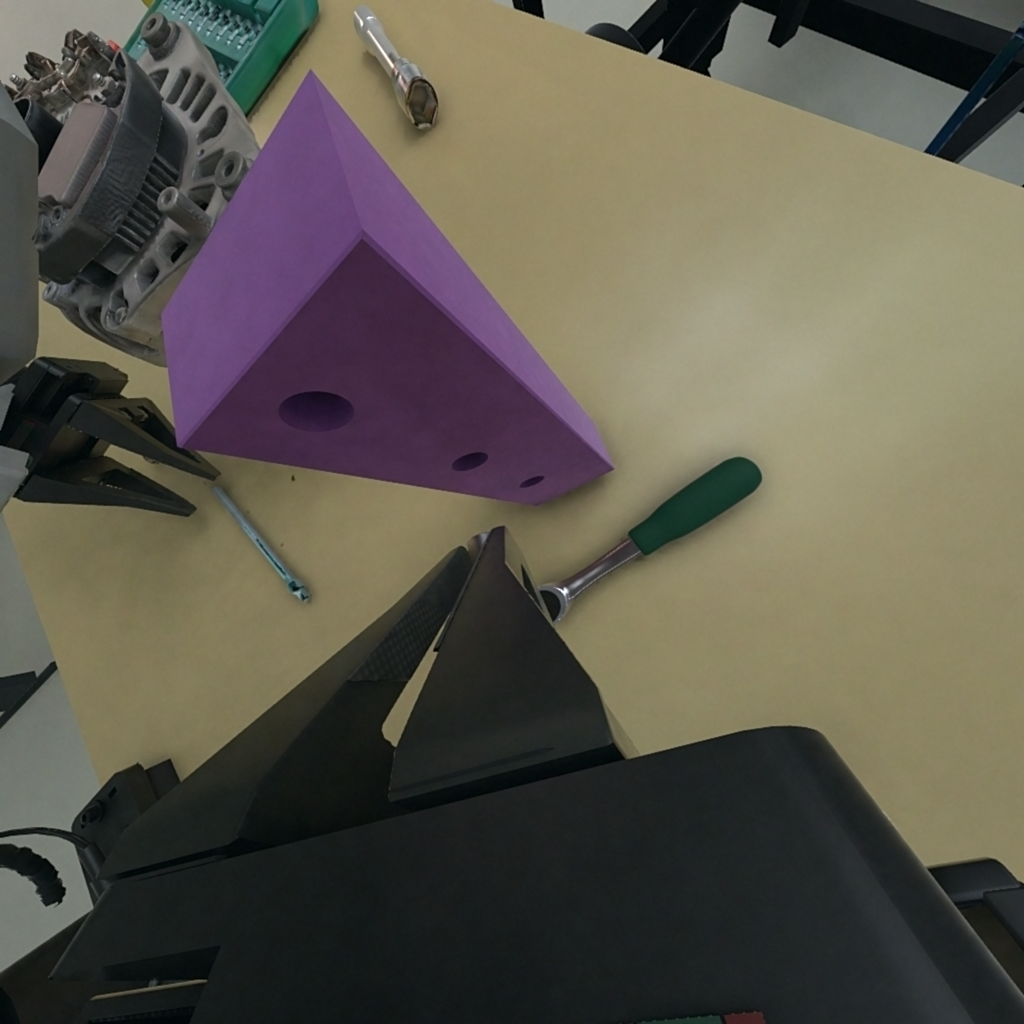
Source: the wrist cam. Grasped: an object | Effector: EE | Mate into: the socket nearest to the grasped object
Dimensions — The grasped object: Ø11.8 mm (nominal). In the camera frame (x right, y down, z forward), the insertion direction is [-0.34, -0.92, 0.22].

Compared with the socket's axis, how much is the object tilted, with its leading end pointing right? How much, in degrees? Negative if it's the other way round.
+2
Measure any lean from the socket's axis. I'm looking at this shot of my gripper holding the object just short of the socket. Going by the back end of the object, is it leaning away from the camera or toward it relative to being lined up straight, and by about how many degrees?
Toward the camera, 10°
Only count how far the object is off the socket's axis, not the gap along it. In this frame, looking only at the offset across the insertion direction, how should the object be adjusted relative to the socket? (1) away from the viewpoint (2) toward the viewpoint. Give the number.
2
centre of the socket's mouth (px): (470, 462)
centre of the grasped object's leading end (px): (483, 538)
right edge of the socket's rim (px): (488, 456)
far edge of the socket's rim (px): (472, 469)
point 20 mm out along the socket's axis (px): (488, 515)
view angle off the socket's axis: 67°
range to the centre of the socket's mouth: 11.5 cm
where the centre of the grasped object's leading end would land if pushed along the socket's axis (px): (459, 469)
